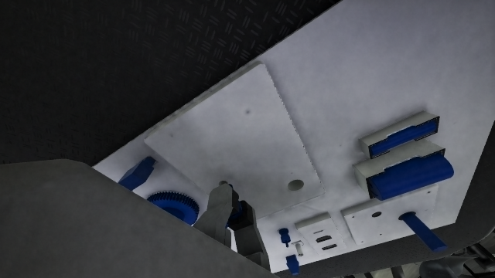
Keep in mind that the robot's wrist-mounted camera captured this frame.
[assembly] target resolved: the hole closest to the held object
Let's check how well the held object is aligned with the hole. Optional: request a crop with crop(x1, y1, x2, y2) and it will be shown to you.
crop(170, 140, 270, 240)
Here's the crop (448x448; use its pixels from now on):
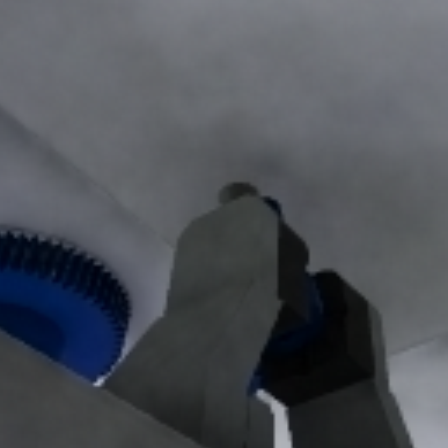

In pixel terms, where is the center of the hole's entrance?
(239,197)

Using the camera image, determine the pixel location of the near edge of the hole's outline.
(240,183)

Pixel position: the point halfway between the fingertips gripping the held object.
(285,258)

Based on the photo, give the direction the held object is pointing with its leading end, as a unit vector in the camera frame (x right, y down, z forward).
[-0.27, -0.42, 0.86]

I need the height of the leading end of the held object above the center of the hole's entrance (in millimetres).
6.6 mm

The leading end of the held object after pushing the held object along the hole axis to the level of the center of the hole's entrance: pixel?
(262,187)

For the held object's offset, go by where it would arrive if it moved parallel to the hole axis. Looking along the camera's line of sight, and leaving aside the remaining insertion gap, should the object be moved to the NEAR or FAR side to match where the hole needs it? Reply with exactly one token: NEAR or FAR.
FAR

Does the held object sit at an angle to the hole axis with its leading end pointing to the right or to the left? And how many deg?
Unclear from this view: somewhere between 23° left and 4° right. A closer look or another angle would help.

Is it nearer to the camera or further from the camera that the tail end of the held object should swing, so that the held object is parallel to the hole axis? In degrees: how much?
Hard to tell from this view: somewhere between 13° nearer and 14° further. I'd look again from closer, or from another side.
